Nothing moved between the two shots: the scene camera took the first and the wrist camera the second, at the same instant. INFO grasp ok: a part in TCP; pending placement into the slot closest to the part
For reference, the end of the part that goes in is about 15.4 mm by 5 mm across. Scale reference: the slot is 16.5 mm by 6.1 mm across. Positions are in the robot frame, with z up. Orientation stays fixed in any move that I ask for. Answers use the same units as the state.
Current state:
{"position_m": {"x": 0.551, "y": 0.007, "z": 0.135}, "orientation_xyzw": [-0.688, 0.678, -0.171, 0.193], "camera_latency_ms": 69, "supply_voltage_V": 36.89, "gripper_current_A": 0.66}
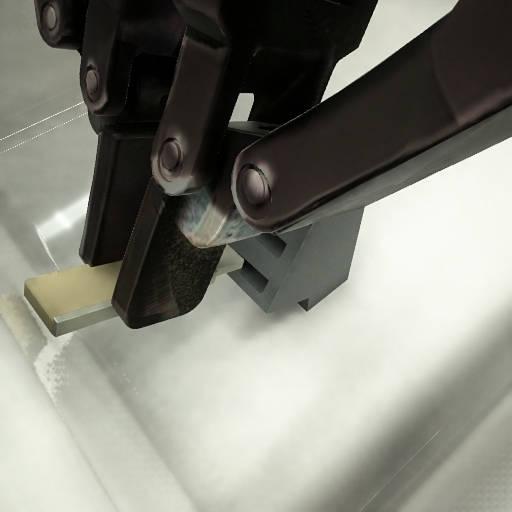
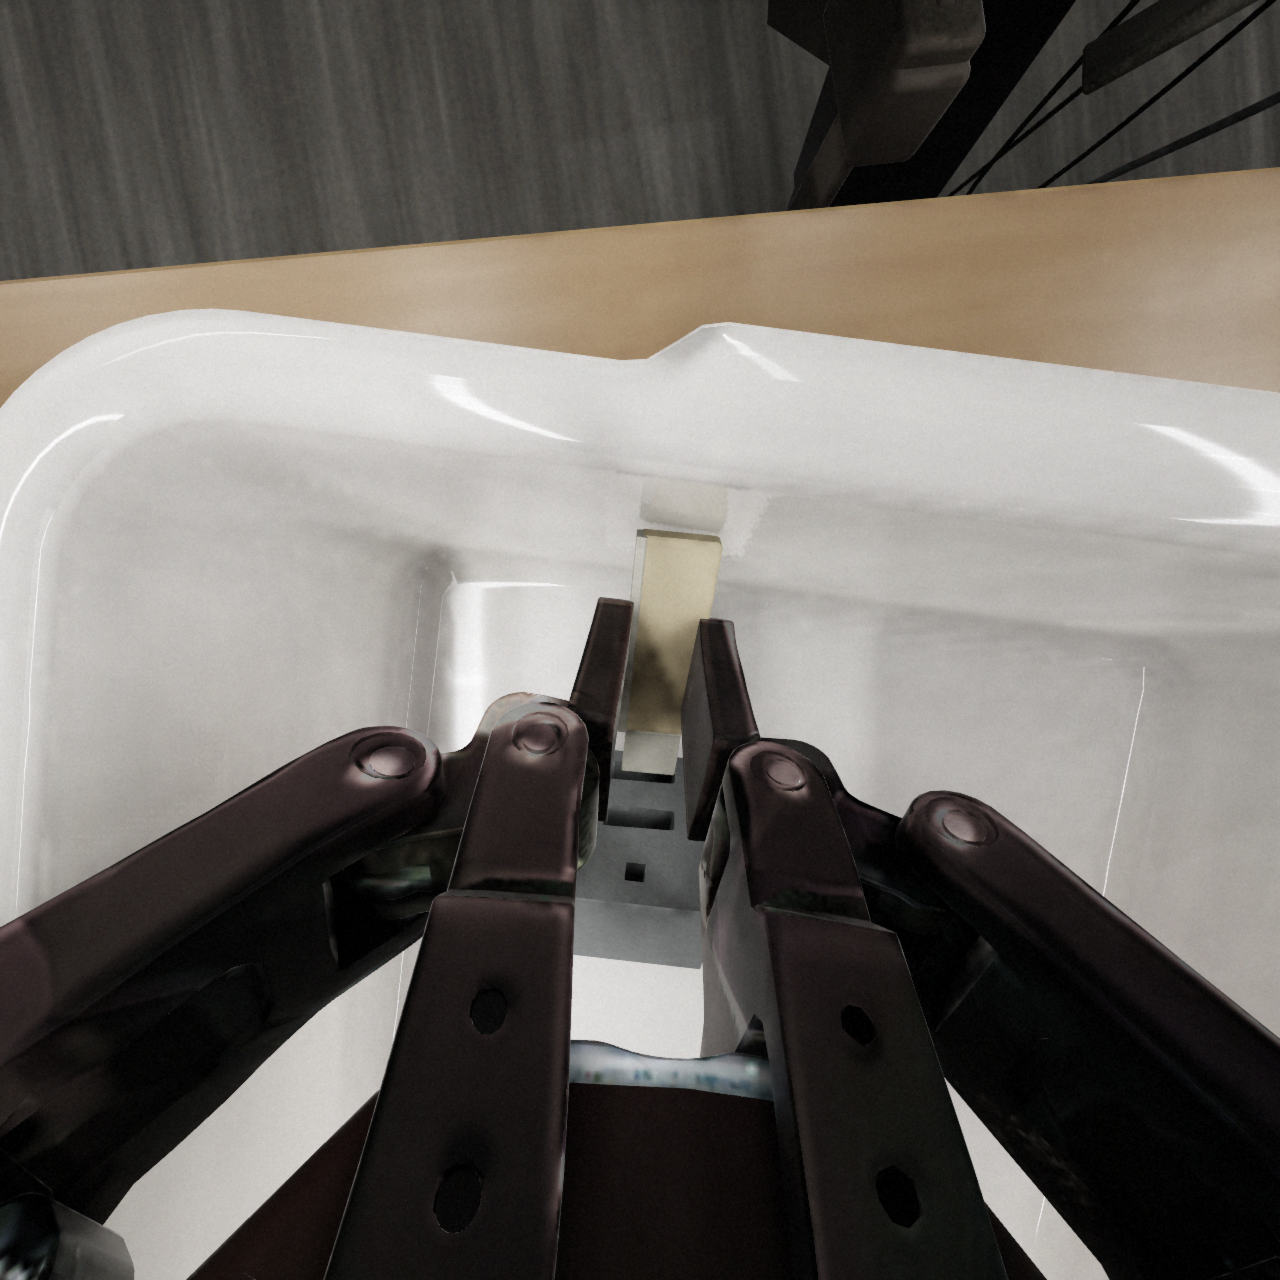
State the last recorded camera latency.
69 ms
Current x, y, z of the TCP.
{"x": 0.551, "y": 0.007, "z": 0.135}
